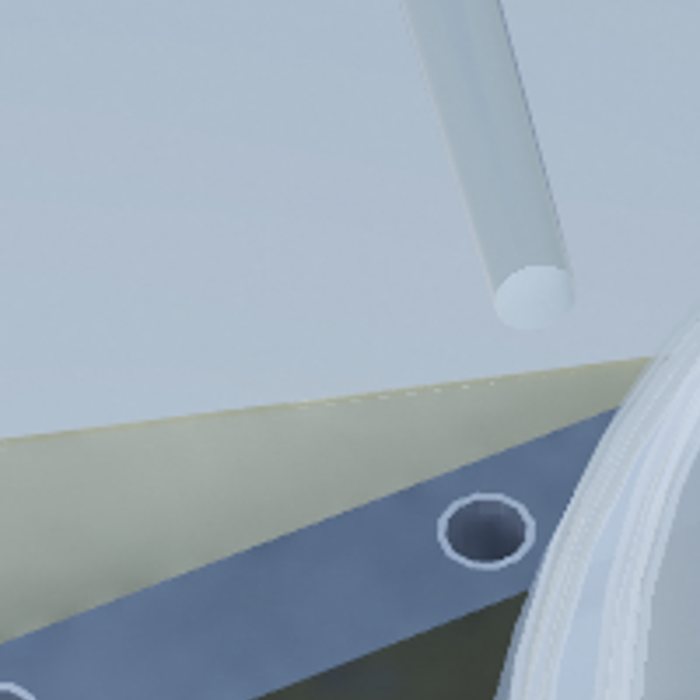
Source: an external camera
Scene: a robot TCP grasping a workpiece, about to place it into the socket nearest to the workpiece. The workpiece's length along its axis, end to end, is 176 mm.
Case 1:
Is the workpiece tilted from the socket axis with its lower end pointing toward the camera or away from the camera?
Away

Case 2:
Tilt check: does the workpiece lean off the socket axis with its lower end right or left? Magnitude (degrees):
Right, 11 deg

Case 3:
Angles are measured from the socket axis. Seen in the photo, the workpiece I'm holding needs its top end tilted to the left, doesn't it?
No

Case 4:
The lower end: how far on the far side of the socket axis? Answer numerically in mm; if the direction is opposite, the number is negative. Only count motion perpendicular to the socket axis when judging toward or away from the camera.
-4

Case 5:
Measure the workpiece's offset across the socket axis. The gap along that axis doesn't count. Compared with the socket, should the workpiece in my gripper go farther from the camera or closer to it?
It should go farther from the camera.

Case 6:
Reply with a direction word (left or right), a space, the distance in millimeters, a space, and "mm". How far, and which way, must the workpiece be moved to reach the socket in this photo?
left 4 mm

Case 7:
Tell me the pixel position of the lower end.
(535, 297)

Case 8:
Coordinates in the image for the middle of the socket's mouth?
(486, 530)

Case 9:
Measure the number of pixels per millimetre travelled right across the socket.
12.3

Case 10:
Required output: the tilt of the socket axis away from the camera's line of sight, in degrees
39 deg

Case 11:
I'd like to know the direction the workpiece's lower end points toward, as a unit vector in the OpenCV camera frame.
[0.23, 0.53, 0.82]

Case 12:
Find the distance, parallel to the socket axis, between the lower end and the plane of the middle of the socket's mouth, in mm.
32 mm

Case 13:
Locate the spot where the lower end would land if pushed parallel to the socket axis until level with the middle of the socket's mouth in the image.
(530, 572)

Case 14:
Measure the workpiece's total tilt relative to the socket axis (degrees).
12 deg
